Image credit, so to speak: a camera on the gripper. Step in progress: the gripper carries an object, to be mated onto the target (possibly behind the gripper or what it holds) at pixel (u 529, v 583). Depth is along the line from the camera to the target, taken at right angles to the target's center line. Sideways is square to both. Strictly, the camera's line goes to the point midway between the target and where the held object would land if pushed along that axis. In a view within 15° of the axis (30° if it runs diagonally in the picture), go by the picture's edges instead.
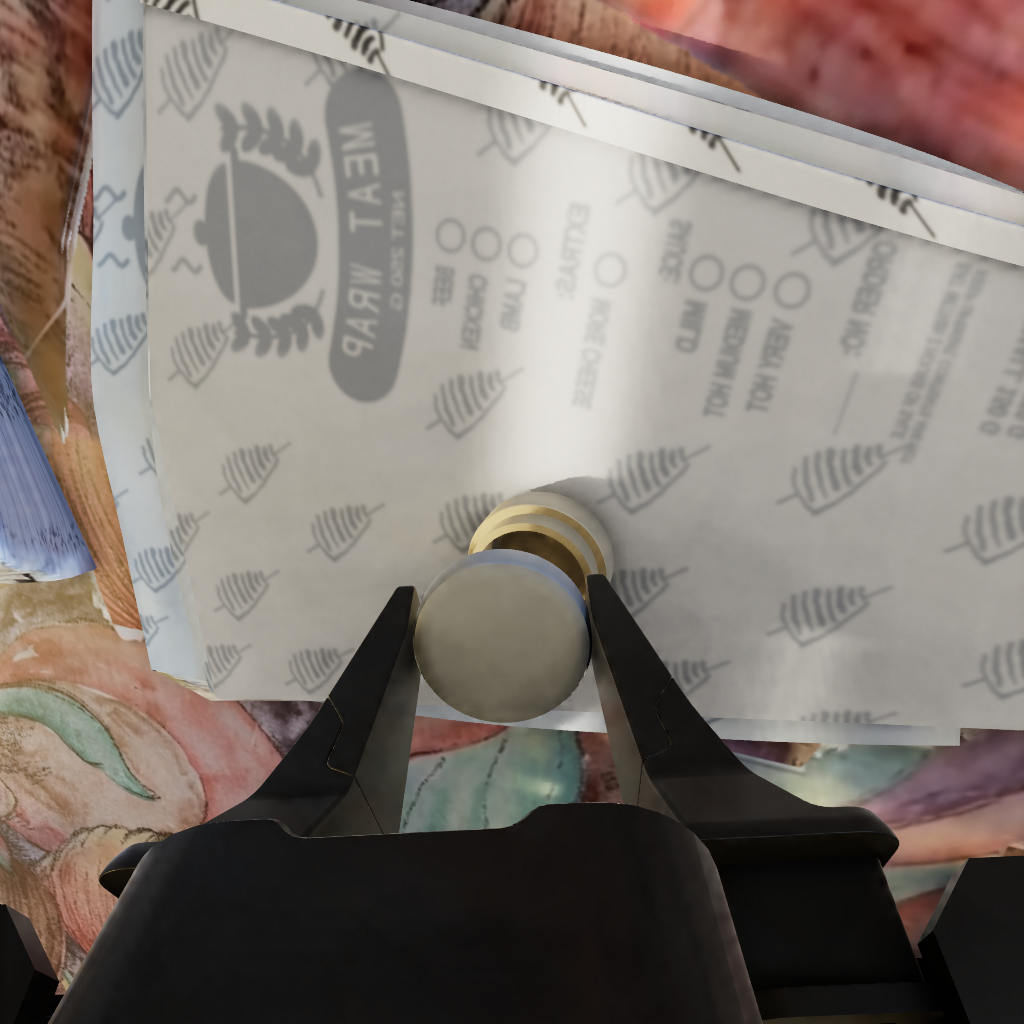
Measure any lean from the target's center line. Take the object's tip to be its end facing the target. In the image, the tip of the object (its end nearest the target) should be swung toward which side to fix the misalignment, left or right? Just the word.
right
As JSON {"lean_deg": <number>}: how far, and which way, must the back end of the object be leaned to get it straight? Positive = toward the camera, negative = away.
{"lean_deg": -10}
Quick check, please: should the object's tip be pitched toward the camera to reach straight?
Yes
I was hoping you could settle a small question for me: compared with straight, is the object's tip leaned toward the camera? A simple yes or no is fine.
No
